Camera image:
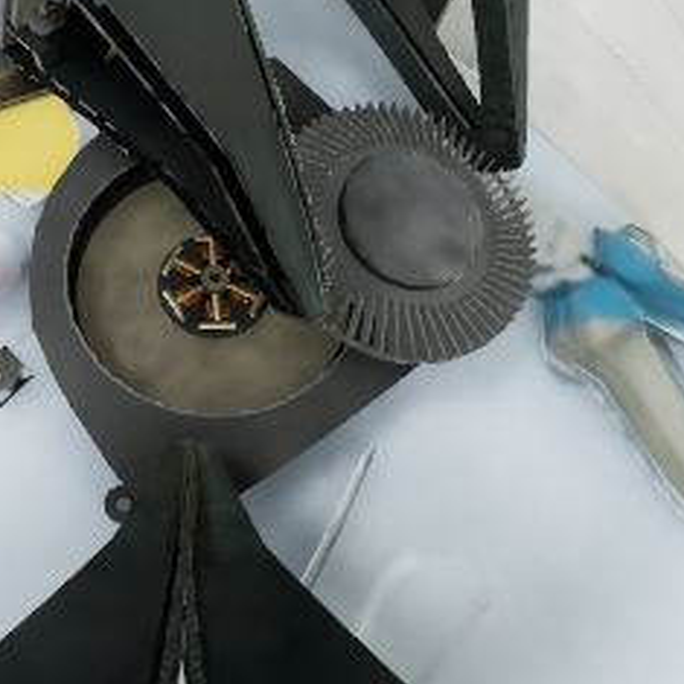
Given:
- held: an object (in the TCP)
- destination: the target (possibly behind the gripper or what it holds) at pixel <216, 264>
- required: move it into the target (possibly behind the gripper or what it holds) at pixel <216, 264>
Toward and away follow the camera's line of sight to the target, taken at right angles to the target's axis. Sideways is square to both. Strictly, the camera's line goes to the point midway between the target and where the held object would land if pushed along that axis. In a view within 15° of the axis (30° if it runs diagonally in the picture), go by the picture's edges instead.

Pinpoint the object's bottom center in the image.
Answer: [406, 225]
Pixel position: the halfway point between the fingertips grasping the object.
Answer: [419, 221]
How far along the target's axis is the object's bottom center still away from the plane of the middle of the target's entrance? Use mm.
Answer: 5.5 mm
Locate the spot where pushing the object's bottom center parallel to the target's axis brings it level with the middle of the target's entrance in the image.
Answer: [398, 238]
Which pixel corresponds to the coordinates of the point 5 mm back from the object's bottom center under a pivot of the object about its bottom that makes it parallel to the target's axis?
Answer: [413, 213]
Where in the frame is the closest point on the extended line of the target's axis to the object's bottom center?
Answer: [217, 252]
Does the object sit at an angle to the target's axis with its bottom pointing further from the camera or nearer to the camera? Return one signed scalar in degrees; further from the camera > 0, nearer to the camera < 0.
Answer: 0
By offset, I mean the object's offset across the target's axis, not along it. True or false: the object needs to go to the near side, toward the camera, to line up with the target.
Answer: True
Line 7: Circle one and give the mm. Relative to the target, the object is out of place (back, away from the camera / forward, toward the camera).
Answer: Back, away from the camera, 22.0 mm
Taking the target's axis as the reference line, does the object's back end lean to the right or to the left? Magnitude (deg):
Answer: right, 1°
